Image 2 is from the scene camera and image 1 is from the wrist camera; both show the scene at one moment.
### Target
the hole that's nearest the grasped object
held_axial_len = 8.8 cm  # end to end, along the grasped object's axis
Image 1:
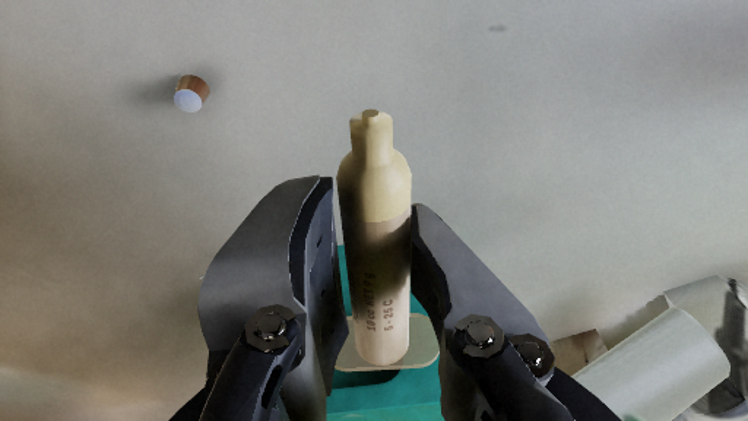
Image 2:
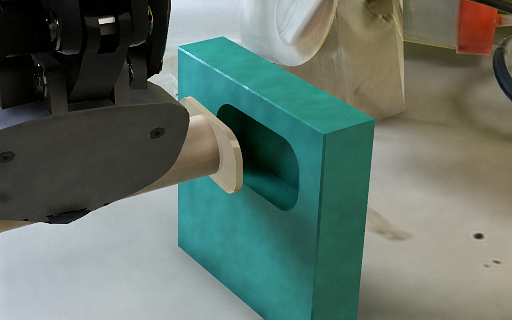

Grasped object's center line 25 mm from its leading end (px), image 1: [379, 296]
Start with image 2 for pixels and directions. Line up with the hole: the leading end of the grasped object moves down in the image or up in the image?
Down
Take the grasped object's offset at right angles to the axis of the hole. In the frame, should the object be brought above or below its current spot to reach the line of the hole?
Below
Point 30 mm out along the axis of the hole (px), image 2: [168, 182]
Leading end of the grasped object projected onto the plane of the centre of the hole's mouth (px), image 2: [227, 138]
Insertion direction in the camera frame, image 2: [0.81, -0.24, 0.53]
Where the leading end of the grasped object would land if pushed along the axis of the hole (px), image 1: [384, 350]
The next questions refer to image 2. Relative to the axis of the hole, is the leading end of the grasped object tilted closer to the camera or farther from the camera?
Closer
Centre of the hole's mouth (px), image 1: [344, 356]
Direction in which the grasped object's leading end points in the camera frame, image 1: [0.04, 0.76, 0.65]
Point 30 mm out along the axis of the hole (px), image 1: [324, 308]
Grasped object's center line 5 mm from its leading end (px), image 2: [197, 146]
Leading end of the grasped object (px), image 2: [212, 143]
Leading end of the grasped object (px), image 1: [382, 342]
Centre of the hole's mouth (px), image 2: [255, 156]
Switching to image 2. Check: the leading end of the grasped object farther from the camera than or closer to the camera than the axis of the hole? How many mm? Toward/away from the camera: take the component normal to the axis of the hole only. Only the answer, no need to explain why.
12.5 mm farther
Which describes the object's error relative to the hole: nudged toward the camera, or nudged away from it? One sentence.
It's nudged away from the camera.
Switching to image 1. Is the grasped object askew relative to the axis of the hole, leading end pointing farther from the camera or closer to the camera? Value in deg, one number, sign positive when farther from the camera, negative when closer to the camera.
-1
